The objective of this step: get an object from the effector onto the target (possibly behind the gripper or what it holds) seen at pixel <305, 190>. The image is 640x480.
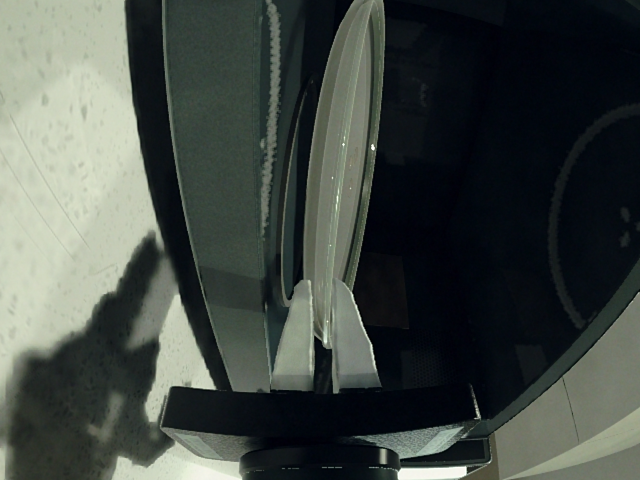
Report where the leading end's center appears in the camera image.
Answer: (345, 167)

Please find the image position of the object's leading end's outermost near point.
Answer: (309, 151)

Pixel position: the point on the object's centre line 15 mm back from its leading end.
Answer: (363, 170)

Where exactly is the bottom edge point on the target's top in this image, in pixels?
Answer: (294, 299)

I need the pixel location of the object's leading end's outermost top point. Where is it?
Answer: (362, 27)

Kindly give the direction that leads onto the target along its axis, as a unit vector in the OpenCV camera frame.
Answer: [-0.99, -0.13, 0.05]

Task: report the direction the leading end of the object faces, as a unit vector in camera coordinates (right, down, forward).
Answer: [-0.97, -0.16, 0.17]

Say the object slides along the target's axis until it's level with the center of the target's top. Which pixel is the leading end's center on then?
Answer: (310, 163)

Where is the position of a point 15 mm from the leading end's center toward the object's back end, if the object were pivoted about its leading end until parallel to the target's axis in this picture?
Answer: (363, 170)

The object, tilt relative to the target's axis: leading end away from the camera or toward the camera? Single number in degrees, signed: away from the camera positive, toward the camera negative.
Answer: 7

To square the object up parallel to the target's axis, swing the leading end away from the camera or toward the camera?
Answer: Toward

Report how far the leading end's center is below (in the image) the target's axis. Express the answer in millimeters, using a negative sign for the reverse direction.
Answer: -22

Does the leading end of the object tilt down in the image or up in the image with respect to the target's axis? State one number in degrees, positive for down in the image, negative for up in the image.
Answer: -1

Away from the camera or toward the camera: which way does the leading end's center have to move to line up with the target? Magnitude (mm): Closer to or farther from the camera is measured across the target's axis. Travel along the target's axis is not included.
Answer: Hard to tell from this view: probably between 26 mm toward and 2 mm away. I'd look again from closer, or from another side.

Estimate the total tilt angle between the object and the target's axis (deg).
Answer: 7°
